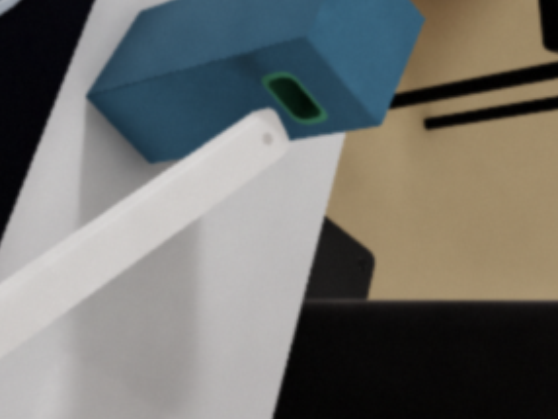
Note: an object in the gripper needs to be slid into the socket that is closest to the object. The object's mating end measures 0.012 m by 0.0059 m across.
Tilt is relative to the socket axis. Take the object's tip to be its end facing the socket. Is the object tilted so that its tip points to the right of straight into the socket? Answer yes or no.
yes
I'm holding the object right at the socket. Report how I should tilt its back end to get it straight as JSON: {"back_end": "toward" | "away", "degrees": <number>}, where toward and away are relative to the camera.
{"back_end": "away", "degrees": 8}
